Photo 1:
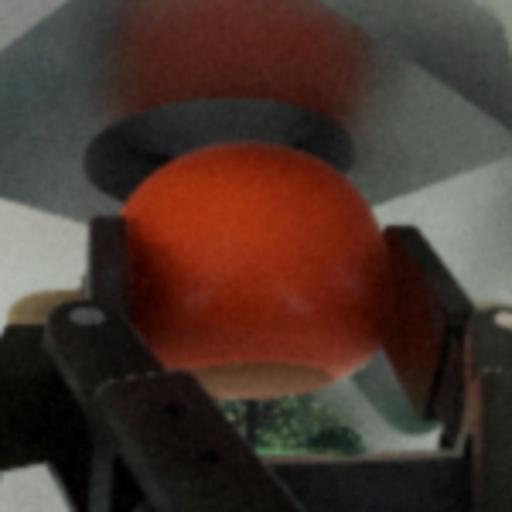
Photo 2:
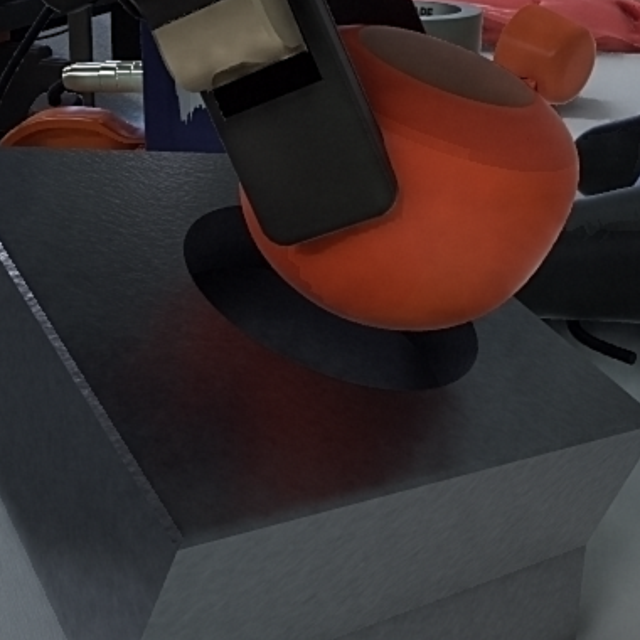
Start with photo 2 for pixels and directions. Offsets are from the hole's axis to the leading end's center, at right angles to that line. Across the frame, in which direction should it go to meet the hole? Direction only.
left
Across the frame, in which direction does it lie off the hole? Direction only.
right
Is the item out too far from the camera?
Yes
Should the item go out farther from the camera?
No
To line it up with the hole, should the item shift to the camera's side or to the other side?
the camera's side
